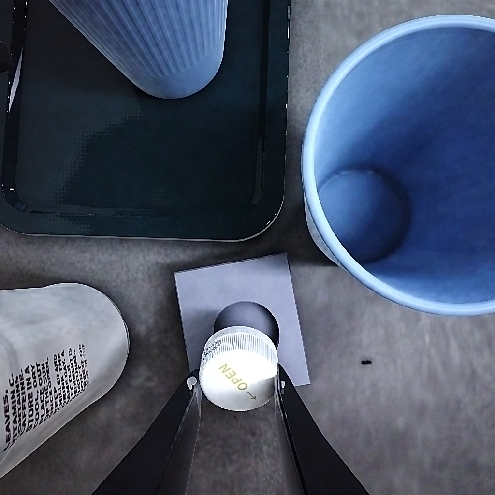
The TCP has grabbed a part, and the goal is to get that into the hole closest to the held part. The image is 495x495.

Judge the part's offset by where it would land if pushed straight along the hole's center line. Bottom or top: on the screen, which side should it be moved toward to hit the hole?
top
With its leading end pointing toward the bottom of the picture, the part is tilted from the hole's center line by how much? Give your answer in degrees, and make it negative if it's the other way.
-28
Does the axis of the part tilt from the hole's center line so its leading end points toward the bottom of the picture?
no
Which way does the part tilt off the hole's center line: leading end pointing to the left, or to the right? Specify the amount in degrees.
0 degrees
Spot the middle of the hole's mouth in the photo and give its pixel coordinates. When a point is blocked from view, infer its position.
[245, 335]
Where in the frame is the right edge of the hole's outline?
[279, 335]
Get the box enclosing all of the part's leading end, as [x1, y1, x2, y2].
[203, 325, 276, 384]
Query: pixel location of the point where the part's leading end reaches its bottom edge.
[240, 384]
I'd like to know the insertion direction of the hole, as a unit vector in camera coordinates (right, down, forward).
[0.03, 0.05, 1.00]
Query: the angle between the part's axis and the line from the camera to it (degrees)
40
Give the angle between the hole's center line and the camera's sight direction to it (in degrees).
10
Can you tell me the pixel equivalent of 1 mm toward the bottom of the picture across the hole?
2.2
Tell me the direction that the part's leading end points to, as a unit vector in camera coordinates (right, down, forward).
[0.03, -0.42, 0.91]
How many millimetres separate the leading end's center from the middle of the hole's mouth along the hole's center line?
Hard to tell when looking along the axis: probably 17 to 37 mm. A look from the side would help.
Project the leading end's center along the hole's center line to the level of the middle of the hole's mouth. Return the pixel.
[242, 345]
